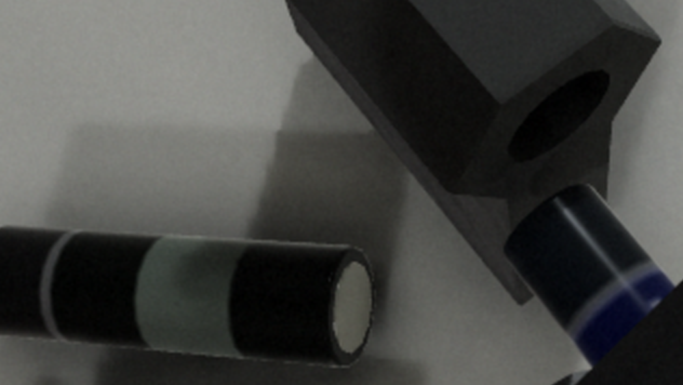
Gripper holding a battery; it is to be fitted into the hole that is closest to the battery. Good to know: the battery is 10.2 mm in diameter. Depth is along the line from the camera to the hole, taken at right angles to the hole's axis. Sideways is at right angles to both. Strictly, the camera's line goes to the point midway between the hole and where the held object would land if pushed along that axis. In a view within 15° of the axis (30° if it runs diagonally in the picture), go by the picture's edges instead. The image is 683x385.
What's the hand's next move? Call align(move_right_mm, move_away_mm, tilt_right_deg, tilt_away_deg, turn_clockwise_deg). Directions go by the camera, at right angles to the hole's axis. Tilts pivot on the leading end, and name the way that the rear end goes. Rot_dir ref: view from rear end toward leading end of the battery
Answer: align(6.9, -7.2, 1, 0, 0)
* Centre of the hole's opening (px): (559, 116)
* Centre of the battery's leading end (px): (539, 211)
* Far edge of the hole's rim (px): (572, 133)
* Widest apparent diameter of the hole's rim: 130 px
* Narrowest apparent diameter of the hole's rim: 44 px
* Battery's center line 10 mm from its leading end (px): (607, 294)
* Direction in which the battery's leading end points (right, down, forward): [-0.58, -0.70, 0.42]
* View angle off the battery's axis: 72.7°
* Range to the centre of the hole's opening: 13.5 cm
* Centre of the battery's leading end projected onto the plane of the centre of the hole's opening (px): (518, 186)
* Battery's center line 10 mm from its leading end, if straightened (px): (608, 293)
